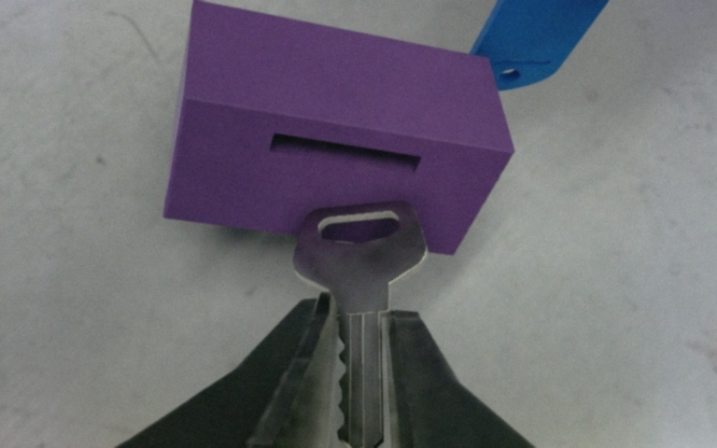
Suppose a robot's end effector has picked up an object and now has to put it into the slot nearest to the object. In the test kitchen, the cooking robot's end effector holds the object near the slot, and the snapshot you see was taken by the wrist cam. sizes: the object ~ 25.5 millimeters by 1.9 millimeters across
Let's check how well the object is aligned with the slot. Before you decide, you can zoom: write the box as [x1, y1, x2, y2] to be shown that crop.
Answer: [230, 8, 670, 448]
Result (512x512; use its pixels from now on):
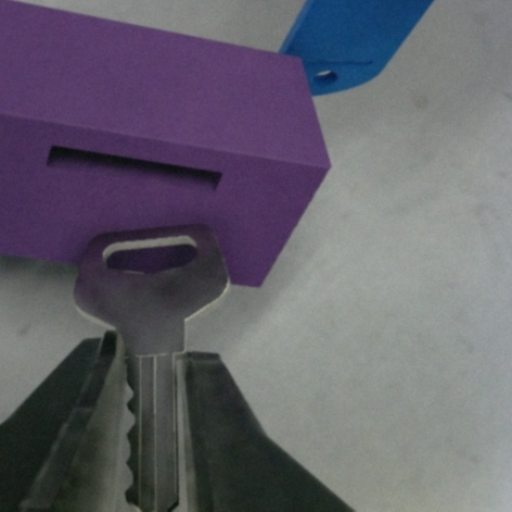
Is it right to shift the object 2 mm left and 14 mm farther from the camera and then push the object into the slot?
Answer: No. That move goes the wrong way. Tilt the object's tail end 4 degrees right, pivoting on its leading end. Turn it 25 degrees clockwise, as seen from its tail end. Move the object 2 mm left and 14 mm closer to the camera. Then guide it straight in.
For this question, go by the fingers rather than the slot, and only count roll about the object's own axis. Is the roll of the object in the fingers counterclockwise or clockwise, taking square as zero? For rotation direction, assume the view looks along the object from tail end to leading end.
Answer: Counterclockwise
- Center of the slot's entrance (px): (135, 169)
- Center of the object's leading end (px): (151, 230)
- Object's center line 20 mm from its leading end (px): (151, 329)
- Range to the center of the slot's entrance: 15.2 cm
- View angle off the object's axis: 50 degrees
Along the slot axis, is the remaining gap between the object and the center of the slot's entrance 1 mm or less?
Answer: Yes
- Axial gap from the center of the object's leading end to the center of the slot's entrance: 1 mm
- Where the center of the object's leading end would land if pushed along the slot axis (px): (150, 226)
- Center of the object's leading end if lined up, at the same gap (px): (136, 173)
